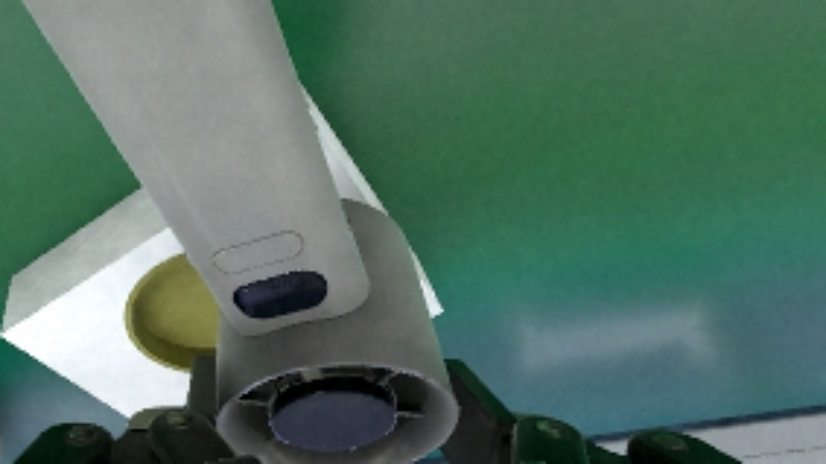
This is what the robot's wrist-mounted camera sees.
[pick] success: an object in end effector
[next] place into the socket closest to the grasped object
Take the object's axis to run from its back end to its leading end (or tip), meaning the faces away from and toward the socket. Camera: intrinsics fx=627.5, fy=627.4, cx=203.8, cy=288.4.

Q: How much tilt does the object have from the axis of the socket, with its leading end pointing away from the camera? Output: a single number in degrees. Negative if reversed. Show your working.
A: Leading end at [312, 265]
50 mm back along its center line: [332, 415]
If it were straight, that would be at [356, 404]
The difference has a component of 7.8 px away from the camera
At about 2.31 px/mm, that's 7.8 / 2.31 = 3.4 mm
Its back end leans asin(3.4 / 50) = 4° that way, so its leading end points toward the camera
Final answer: -4
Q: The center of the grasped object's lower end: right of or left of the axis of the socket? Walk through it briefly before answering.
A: Leading end at [312, 265], socket at [216, 316]
Gap along the axis ≈ 8.9 mm
Pushed straight in, it lands at [306, 246]
Its miss has a component of 102.4 px right
Scale that way ≈ 3.12 px/mm
Offset = 102.4 / 3.12 = 32.8 mm
Final answer: Right
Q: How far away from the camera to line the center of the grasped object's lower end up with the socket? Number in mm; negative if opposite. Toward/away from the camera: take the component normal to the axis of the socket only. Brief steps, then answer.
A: Leading end at [312, 265], socket at [216, 316]
Gap along the axis ≈ 8.9 mm
Pushed straight in, it lands at [306, 246]
Its miss has a component of 49.8 px toward the camera
Scale that way ≈ 2.22 px/mm
Offset = 49.8 / 2.22 = 22.4 mm
Final answer: 22.4
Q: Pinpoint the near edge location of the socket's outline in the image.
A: [198, 254]
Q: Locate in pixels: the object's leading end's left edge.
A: [221, 277]
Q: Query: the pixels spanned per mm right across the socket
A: 3.0
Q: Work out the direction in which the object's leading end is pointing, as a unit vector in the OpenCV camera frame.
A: [0.02, -0.76, 0.65]
